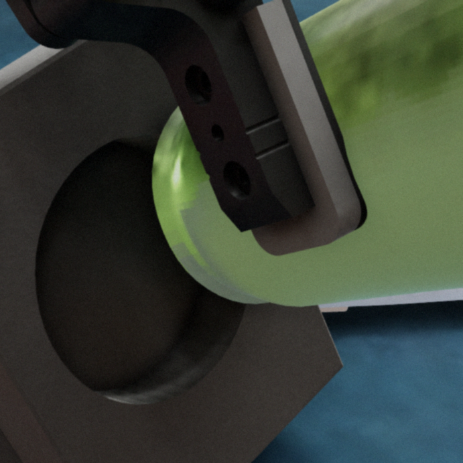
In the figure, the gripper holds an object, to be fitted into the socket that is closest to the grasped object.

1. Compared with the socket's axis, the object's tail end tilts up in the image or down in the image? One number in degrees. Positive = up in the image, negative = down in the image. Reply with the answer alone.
+9

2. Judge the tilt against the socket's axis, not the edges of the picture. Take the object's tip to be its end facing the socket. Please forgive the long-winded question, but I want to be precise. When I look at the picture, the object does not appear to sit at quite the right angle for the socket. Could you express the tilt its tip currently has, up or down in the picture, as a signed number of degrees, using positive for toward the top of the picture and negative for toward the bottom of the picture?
-9°

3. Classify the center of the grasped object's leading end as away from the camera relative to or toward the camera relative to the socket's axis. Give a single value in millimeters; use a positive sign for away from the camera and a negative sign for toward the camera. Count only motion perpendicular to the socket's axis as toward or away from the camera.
+23

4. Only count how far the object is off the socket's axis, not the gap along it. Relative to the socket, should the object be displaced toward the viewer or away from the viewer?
Toward the viewer

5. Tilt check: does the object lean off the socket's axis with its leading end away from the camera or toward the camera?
Away

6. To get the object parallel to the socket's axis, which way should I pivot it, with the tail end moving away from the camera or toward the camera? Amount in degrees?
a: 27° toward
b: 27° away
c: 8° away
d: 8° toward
c
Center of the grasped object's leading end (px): (248, 191)
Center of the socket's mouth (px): (152, 271)
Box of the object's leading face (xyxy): [149, 78, 336, 303]
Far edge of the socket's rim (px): (250, 269)
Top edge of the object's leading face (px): (242, 78)
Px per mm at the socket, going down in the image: 4.4
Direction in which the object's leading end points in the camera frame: [-0.46, 0.03, 0.89]
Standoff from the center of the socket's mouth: 7 mm
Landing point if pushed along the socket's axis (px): (228, 192)
